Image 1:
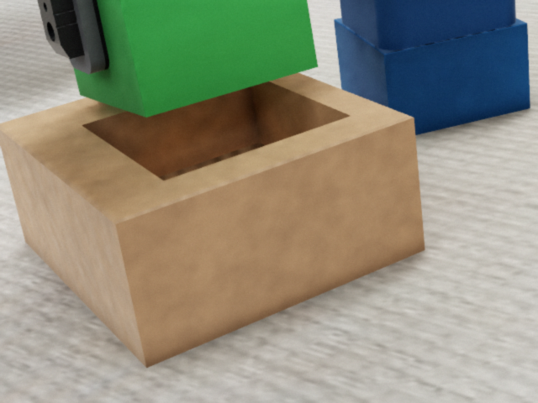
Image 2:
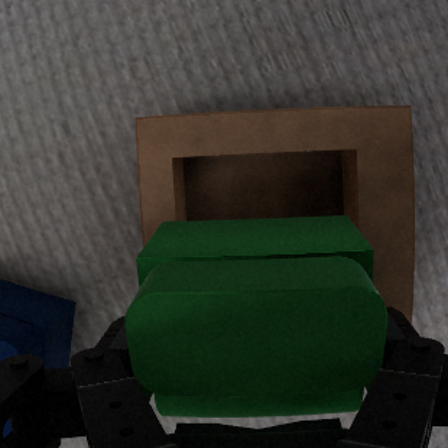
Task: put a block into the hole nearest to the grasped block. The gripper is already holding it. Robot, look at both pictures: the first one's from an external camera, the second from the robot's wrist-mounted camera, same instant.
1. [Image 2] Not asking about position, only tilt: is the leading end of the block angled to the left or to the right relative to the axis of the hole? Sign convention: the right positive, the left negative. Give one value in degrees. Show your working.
Leading end at (257, 304)
50 mm back along its center line: (258, 385)
If it were straight, that would be at (261, 365)
The difference has a component of 2.4 px to the left
At about 3.95 px/mm, that's 2.4 / 3.95 = 0.6 mm
Its rear end leans asin(0.6 / 50) = 1° that way, so its leading end points to the right
Answer: +1

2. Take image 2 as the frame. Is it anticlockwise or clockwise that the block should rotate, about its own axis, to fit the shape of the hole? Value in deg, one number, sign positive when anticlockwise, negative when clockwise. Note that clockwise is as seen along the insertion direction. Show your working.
Across its leading end, its midline runs from (169, 305) to (345, 300)
Matched to the hole, that would run from (169, 306) to (345, 299)
So it's rolled about 1° clockwise
Answer: +1

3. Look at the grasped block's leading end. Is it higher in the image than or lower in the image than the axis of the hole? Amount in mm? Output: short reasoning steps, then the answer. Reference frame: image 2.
Leading end at (257, 304), hole at (269, 245)
Gap along the axis ≈ 7.9 mm
Pushed straight in, it lands at (256, 297)
Its miss has a component of 52.4 px toward the bottom of the picture
Scale that way ≈ 2.64 px/mm
Offset = 52.4 / 2.64 = 19.8 mm
Answer: 19.8 mm lower

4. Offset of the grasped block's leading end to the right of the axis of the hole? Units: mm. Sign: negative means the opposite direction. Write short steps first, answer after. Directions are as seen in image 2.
Leading end at (257, 304), hole at (269, 245)
Gap along the axis ≈ 7.9 mm
Pushed straight in, it lands at (256, 297)
Its miss has a component of 11.4 px to the left
Scale that way ≈ 2.74 px/mm
Offset = 11.4 / 2.74 = 4.2 mm
Answer: -4.2

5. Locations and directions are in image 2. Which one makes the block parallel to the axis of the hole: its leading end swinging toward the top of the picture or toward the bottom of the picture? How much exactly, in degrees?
7 degrees down

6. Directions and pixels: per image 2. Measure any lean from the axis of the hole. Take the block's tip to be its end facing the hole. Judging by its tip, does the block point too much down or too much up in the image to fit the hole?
up
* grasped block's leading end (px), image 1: (194, 81)
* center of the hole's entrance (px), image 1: (211, 120)
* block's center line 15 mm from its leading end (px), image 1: (185, 38)
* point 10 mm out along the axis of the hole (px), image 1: (206, 92)
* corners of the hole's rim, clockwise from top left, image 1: (81, 125), (249, 73), (351, 115), (163, 180)
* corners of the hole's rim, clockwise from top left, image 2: (172, 157), (356, 149), (358, 324), (184, 333)
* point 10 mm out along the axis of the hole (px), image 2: (270, 250)
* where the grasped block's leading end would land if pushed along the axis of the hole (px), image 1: (198, 102)
